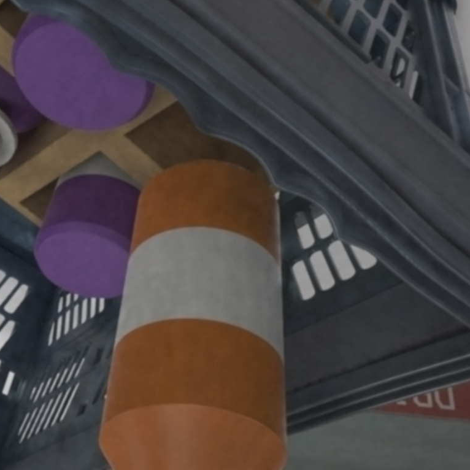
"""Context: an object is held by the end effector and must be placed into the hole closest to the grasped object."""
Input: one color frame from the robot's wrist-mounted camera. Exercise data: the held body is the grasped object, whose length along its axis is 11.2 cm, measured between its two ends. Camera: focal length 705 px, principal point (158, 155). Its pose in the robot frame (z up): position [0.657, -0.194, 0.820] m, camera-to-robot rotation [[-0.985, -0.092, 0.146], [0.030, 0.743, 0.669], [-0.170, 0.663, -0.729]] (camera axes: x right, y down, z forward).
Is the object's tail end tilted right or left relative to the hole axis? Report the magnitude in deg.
Right, 4°

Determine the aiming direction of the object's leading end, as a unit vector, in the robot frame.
[0.07, -0.02, -1.00]

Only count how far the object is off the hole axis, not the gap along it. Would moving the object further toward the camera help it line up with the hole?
No

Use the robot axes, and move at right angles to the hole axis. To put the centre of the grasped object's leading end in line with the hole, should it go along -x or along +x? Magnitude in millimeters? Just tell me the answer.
-x, 0.4 mm

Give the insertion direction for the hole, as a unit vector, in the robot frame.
[0.00, 0.00, -1.00]

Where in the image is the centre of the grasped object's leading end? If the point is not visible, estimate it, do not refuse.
(208, 205)

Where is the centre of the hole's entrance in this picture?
(221, 146)

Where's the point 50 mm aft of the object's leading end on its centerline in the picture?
(197, 359)

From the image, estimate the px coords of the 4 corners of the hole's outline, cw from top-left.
(123, 133), (230, 64), (322, 160), (213, 214)

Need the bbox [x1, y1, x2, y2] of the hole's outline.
[123, 64, 322, 214]

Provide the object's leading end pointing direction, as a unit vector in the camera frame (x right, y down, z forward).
[0.10, -0.68, 0.73]

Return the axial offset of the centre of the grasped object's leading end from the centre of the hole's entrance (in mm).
33.4 mm

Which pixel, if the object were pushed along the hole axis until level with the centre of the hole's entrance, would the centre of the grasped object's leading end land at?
(220, 131)

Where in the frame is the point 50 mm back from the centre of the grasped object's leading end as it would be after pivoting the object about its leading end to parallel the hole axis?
(183, 356)
